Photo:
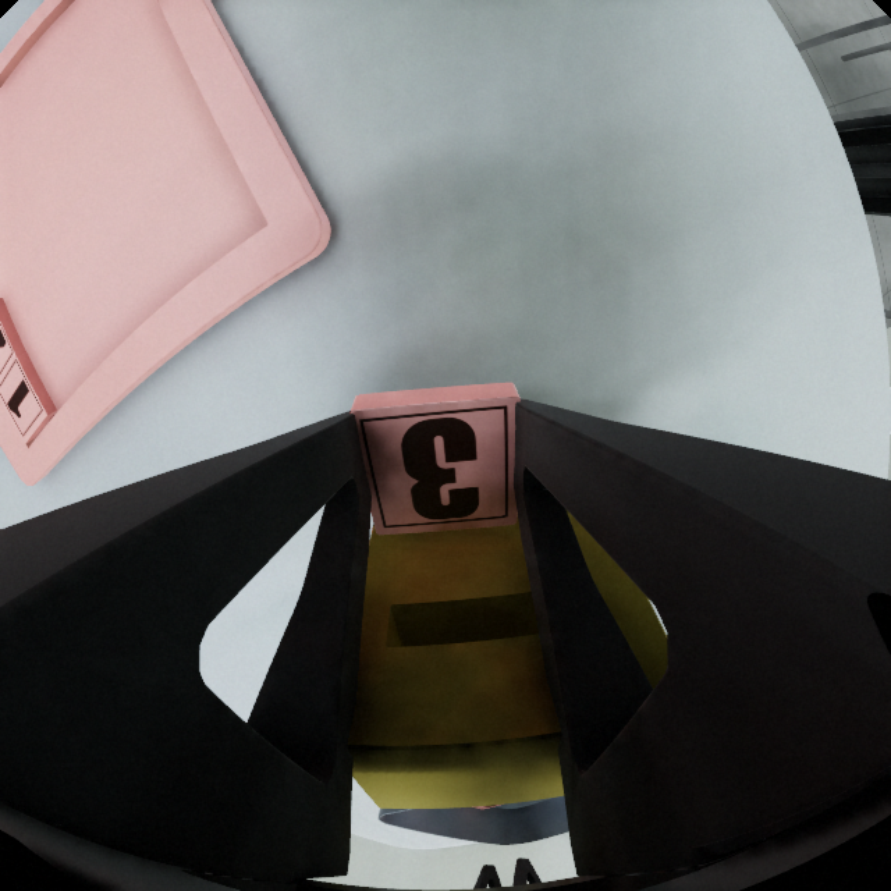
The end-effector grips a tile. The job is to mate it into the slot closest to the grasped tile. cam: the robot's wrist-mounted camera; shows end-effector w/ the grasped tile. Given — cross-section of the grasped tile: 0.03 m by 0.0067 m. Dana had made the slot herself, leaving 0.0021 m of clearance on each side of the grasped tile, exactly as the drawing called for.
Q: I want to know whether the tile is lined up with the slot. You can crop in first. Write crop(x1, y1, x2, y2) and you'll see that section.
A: crop(270, 340, 730, 800)
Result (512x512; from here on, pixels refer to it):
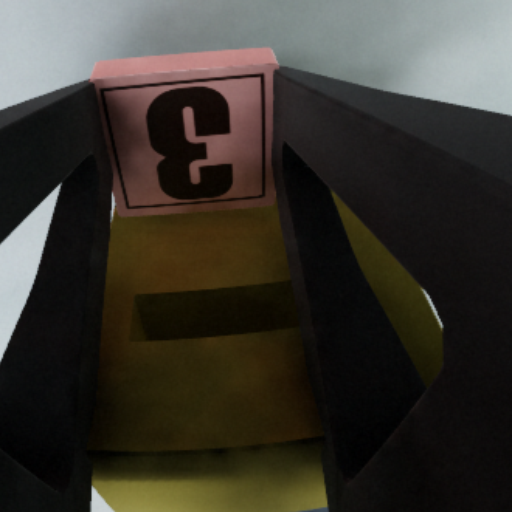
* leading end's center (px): (196, 200)
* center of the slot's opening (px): (232, 310)
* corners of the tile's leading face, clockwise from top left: (121, 194), (269, 183), (275, 206), (118, 217)
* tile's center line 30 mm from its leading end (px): (182, 61)
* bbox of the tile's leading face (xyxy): [118, 183, 275, 217]
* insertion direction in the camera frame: [0.11, 0.90, 0.43]
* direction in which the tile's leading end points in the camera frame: [0.07, 0.84, 0.54]
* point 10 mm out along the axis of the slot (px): (228, 268)
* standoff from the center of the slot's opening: 0.80 cm
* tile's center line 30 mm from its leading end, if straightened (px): (176, 53)
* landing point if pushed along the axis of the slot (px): (200, 232)
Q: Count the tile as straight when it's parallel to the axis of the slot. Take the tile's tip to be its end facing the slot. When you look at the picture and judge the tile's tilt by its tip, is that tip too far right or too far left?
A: The tip is too far left.
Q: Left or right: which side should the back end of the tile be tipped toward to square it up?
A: Left
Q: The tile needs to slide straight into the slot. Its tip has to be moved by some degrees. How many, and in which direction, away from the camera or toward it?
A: 8 degrees, toward the camera.
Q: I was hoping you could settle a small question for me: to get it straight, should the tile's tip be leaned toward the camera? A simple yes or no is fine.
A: Yes
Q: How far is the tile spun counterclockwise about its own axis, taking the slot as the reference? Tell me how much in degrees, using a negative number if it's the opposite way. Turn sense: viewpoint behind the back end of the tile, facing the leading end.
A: 1
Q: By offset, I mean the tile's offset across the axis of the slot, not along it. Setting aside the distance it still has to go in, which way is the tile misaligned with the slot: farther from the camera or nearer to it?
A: Farther
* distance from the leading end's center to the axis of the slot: 2.25 cm
